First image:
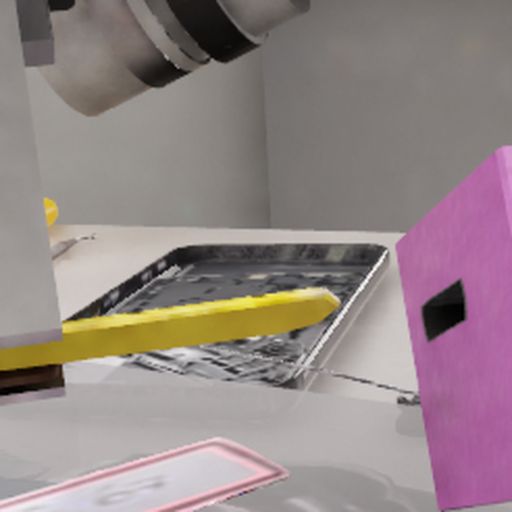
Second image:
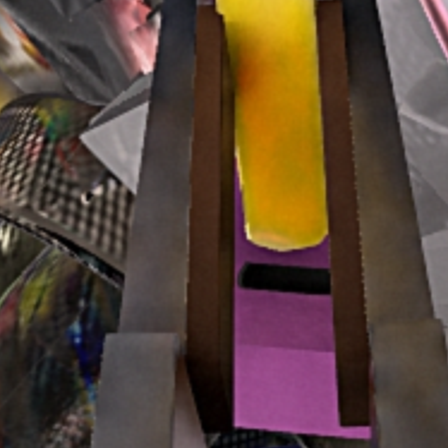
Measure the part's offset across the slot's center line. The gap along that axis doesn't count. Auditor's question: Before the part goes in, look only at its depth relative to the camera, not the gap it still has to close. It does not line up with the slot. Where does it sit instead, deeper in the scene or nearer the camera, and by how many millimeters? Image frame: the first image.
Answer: Deeper in the scene, 1 mm
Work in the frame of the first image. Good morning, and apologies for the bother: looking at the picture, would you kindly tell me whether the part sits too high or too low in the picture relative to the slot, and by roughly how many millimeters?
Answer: Too high, by 2 mm
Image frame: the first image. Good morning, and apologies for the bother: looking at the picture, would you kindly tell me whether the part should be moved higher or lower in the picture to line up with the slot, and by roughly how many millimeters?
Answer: Lower, by 2 mm
